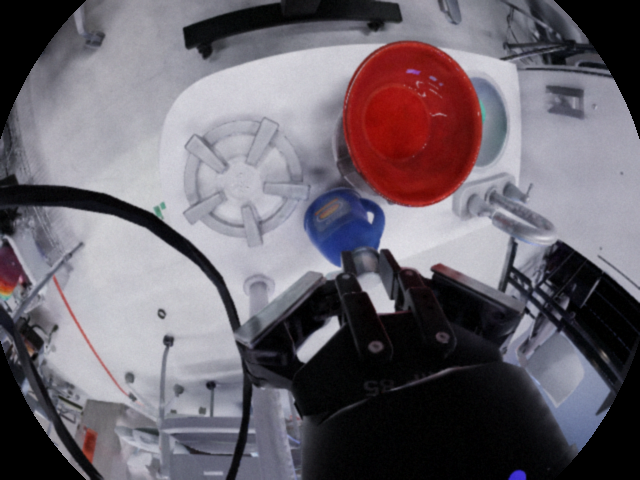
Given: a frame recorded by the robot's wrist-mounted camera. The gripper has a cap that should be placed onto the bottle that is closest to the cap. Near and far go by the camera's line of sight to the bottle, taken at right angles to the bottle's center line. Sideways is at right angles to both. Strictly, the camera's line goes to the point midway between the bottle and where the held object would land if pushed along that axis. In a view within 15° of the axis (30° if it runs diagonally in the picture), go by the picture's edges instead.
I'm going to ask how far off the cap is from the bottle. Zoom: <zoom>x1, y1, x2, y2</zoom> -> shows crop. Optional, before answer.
<zoom>320, 210, 420, 310</zoom>
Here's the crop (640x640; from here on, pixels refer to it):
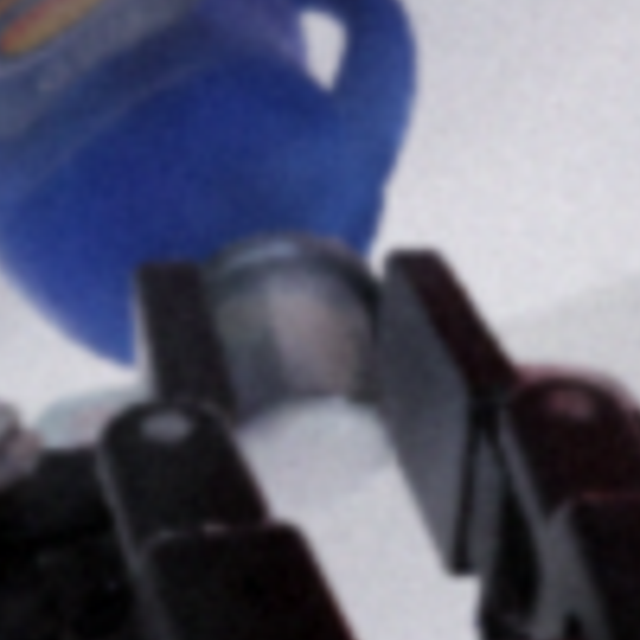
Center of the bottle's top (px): [248, 279]
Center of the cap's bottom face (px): [277, 312]
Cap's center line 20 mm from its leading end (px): [300, 432]
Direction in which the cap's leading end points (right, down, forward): [0.01, -0.61, 0.79]
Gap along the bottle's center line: 11.4 mm
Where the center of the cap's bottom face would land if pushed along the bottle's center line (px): [244, 265]
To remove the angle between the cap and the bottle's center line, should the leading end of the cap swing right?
No
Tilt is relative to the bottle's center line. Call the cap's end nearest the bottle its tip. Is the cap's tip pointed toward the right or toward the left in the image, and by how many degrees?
Toward the right, 16°
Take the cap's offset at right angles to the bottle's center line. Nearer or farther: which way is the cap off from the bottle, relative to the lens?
Nearer
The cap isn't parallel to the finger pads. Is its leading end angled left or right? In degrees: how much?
Right, 1°
